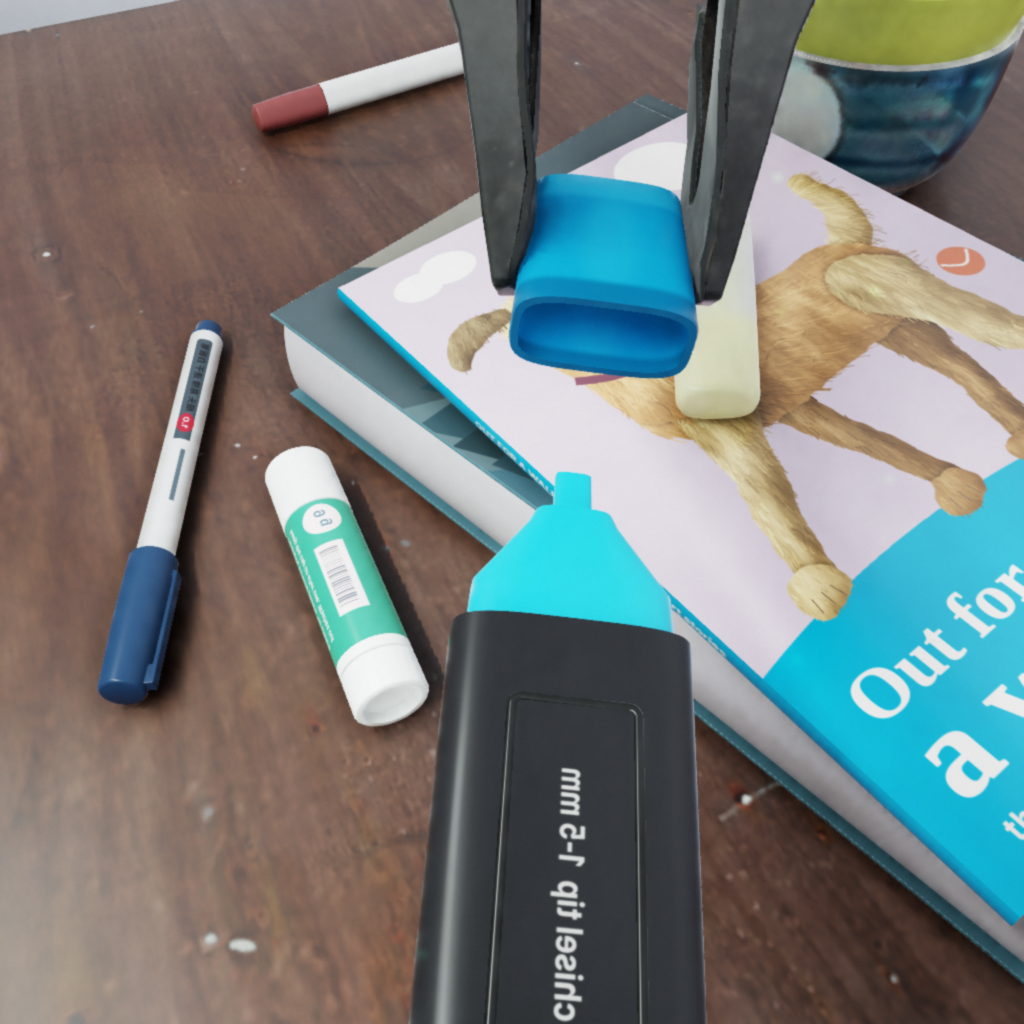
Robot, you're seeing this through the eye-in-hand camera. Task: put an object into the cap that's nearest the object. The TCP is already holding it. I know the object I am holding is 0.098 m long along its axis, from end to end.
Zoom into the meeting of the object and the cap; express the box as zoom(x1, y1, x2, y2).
zoom(380, 200, 930, 750)
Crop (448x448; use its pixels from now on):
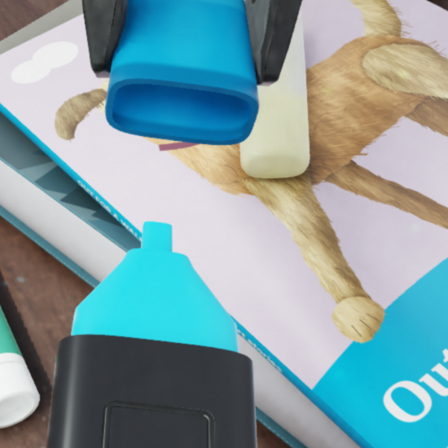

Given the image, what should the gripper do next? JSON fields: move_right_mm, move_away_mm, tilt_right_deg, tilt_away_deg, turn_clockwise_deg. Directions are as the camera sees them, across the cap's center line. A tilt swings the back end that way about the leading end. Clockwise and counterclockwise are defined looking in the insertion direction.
{"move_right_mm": 3.4, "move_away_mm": -0.5, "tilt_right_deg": 0, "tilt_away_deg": -2, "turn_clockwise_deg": 0}
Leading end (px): (157, 222)
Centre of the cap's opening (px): (181, 113)
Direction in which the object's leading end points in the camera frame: [0.06, -0.80, 0.59]
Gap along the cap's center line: 2.55 cm
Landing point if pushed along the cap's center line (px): (161, 114)
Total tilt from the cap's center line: 2°
